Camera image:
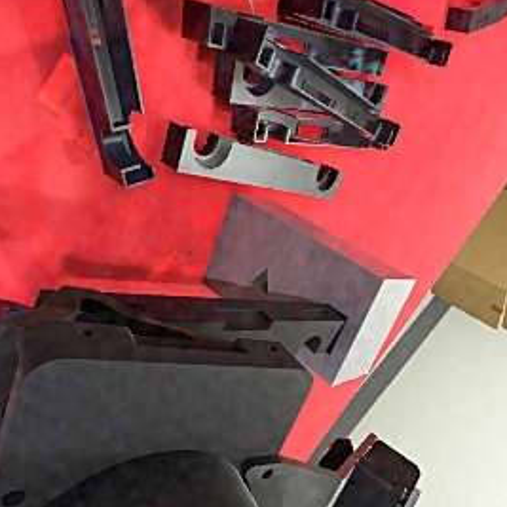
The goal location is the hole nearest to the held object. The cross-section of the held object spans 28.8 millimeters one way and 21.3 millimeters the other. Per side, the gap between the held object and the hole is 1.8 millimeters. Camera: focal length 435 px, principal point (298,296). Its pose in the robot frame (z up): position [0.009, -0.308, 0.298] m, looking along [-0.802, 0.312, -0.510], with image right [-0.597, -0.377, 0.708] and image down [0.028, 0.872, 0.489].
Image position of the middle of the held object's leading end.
(324,327)
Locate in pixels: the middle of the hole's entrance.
(326,327)
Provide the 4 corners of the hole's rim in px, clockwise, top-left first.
(322,299), (348,317), (329,355), (305,337)
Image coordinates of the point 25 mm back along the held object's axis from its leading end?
(303,328)
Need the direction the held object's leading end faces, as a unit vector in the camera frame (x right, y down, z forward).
[0.59, 0.04, 0.80]
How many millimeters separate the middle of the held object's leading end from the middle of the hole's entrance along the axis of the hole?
Hard to tell at this size: probably 0 to 31 mm. A closer look would settle it.
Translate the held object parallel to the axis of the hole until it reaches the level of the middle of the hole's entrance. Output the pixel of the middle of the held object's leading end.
(328,327)
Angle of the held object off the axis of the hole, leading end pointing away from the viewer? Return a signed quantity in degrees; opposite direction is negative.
1
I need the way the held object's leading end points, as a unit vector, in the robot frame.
[-1.00, 0.06, 0.03]
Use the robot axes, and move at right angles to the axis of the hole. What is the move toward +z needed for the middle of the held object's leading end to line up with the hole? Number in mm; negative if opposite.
-1.5
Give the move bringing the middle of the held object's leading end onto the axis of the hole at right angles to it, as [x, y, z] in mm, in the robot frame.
[0.0, 1.2, -1.5]
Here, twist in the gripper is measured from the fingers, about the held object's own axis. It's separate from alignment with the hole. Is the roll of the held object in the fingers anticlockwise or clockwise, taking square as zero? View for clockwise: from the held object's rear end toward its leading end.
clockwise
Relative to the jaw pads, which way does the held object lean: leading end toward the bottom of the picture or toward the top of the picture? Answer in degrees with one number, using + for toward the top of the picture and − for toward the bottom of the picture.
-1
